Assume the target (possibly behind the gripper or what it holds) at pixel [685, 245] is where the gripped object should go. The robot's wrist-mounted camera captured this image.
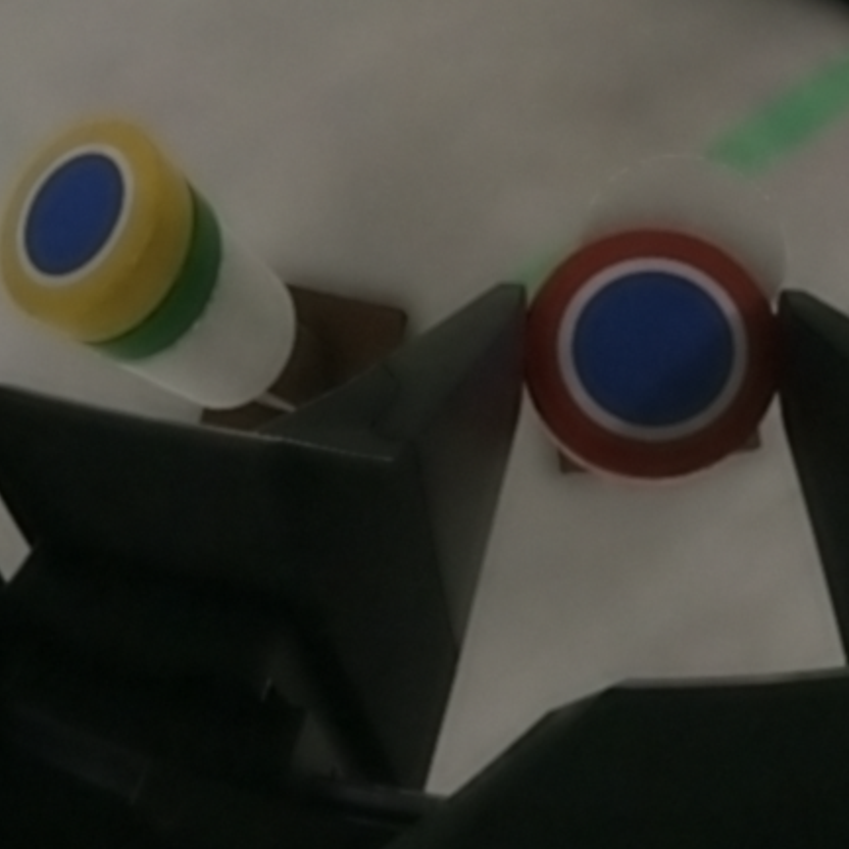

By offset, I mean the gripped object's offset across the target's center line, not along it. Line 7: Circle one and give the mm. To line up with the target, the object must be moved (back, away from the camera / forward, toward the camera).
Back, away from the camera, 25 mm
